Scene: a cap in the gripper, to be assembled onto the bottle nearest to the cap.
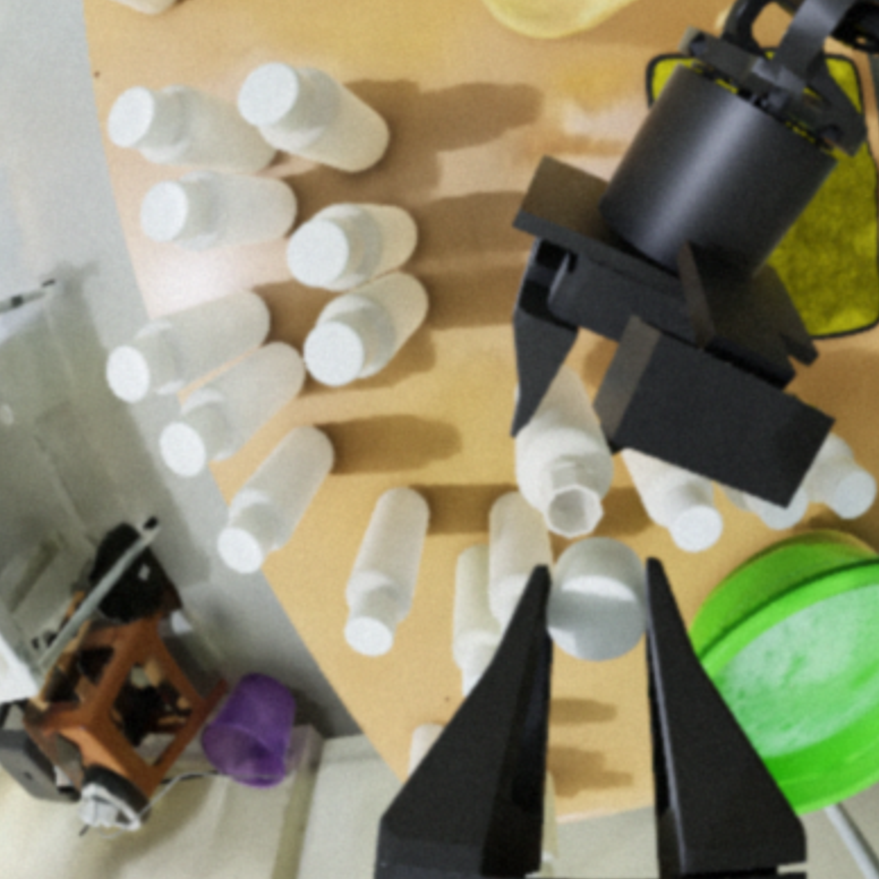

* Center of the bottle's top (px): (573, 511)
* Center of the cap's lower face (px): (599, 578)
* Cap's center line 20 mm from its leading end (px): (596, 616)
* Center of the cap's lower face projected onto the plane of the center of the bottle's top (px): (584, 516)
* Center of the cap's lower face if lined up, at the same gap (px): (586, 573)
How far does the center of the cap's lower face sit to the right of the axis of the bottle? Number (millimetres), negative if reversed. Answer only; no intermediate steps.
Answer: 3.2
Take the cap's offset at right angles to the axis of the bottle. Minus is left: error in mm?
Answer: 3.2 mm
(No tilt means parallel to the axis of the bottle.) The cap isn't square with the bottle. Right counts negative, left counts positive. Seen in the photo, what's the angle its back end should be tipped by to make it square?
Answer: -9°
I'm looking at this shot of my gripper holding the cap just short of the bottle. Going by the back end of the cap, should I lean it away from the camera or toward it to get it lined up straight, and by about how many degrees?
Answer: Away from the camera, 10°
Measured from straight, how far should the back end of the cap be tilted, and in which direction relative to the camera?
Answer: 10°, away from the camera
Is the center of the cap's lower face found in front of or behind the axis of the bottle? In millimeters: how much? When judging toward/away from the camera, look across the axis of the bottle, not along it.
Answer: Behind, 2.6 mm
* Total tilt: 13°
